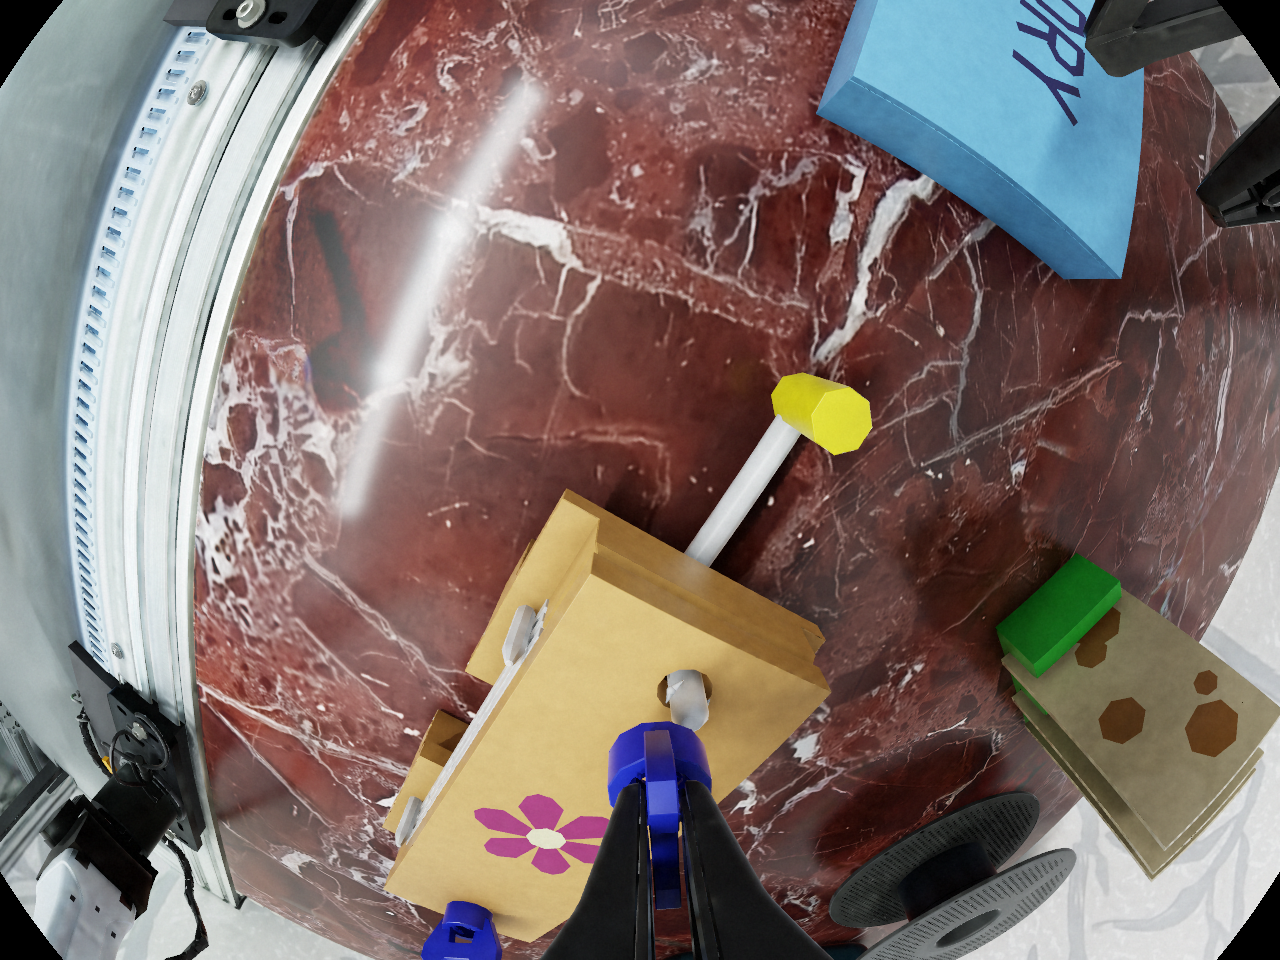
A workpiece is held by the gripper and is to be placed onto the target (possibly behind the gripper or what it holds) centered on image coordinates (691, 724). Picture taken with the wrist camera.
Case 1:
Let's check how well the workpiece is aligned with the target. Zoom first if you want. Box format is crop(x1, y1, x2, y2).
crop(530, 710, 720, 900)
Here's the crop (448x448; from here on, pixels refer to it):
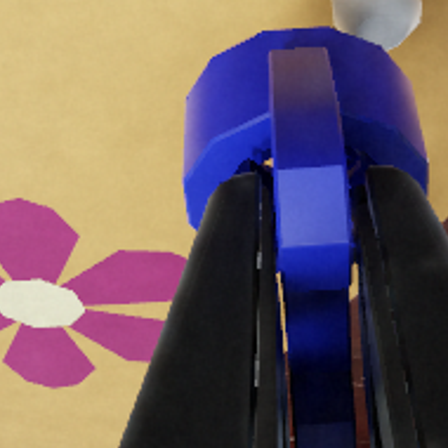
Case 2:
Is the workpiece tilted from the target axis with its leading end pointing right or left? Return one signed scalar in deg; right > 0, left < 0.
-1.0
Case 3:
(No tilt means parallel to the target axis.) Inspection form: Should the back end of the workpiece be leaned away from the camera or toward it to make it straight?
The back end should be leaned 6.2° away from the camera.
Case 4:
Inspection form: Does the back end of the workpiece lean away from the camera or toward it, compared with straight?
The back end leans 6.2° toward the camera.
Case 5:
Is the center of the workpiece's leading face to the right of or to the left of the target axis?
left
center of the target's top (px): [380, 34]
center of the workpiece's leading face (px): [299, 109]
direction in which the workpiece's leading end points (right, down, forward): [-0.02, -0.18, 0.98]
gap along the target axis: 1.01 cm
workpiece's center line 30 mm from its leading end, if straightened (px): [316, 374]
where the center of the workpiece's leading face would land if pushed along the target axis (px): [295, 38]
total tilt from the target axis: 6.3°
